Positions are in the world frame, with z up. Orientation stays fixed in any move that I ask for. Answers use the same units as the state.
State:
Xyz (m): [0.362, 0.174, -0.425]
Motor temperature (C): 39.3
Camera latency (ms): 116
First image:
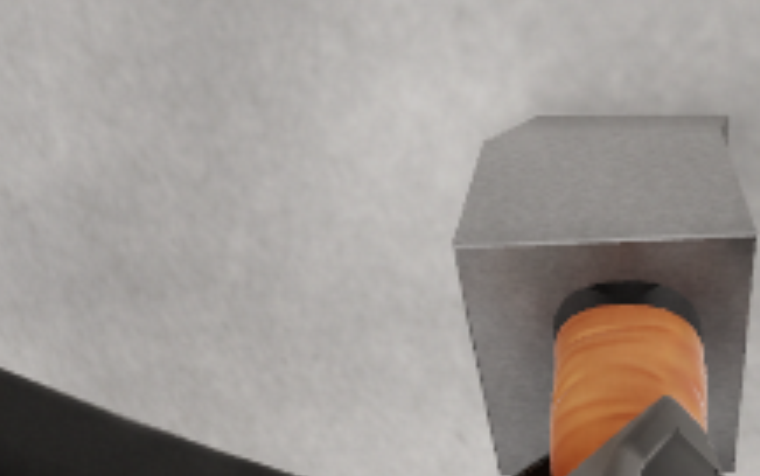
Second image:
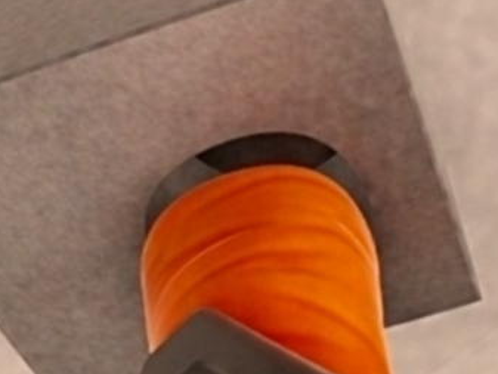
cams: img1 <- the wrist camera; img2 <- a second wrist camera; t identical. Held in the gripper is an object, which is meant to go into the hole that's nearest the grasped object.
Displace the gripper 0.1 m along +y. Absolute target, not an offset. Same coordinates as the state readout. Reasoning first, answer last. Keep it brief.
Now at [0.362, 0.174, -0.425]
Move by [0.000, 0.100, 0.000]
x: 0.362 + 0.000 = 0.362
y: 0.174 + 0.100 = 0.274
z: -0.425 + 0.000 = -0.425
=> [0.362, 0.274, -0.425]
